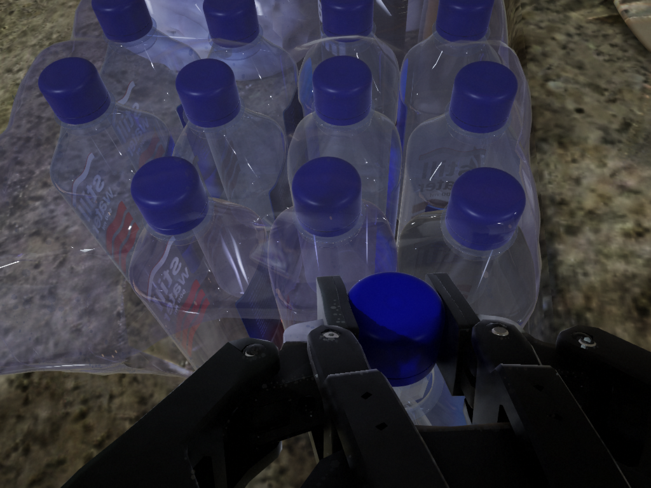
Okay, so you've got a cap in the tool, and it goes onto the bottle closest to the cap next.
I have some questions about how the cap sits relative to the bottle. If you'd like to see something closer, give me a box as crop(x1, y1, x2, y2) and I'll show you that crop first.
crop(340, 260, 530, 450)
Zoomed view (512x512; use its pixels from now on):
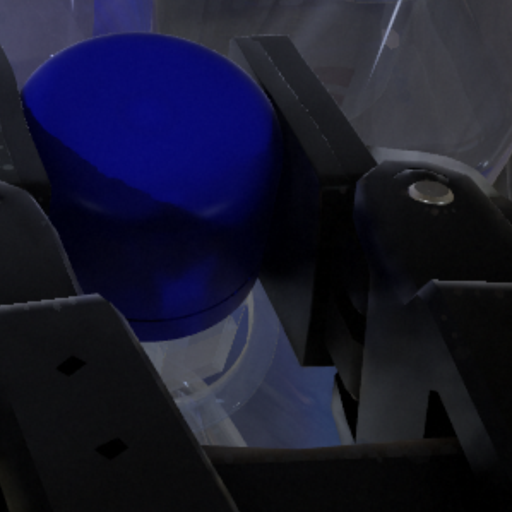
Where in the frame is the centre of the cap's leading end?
[133, 234]
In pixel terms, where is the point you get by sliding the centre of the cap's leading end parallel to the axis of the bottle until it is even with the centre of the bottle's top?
[131, 253]
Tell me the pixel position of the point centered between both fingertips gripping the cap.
[108, 117]
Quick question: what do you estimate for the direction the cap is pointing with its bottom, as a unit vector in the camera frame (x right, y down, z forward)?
[0.01, 0.76, 0.65]
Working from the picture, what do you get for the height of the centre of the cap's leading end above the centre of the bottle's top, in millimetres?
6 mm
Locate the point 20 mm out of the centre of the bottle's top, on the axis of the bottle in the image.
[171, 186]
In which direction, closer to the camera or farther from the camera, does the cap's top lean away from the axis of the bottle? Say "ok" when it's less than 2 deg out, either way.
farther
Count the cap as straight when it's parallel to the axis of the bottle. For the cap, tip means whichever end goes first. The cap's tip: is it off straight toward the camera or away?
Toward, by 16°.
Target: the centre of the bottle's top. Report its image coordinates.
[159, 255]
